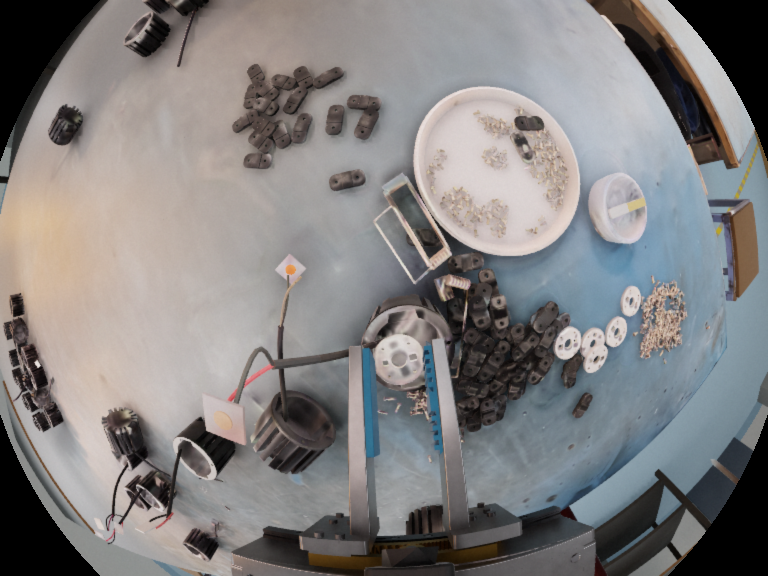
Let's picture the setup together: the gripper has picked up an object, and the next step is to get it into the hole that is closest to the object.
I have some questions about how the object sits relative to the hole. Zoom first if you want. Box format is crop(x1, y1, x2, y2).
crop(330, 280, 480, 430)
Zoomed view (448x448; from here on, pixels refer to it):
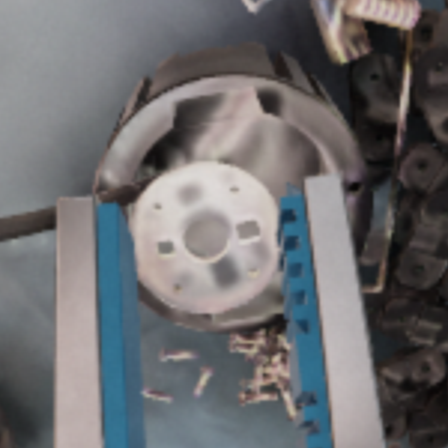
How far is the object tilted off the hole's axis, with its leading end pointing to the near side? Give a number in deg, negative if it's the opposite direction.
-7
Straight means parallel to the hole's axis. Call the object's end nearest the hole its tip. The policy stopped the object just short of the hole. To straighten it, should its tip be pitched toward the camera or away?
Its tip should be pitched toward the camera.
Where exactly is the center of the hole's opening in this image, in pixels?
(233, 211)
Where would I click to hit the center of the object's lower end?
(205, 237)
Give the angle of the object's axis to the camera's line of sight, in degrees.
16
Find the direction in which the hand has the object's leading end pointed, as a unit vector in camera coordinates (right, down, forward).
[0.05, -0.02, 1.00]
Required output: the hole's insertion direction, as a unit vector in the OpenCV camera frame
[0.06, -0.13, 0.99]
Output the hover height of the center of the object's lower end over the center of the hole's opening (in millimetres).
11
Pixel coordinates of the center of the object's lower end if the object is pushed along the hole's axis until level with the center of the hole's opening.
(206, 214)
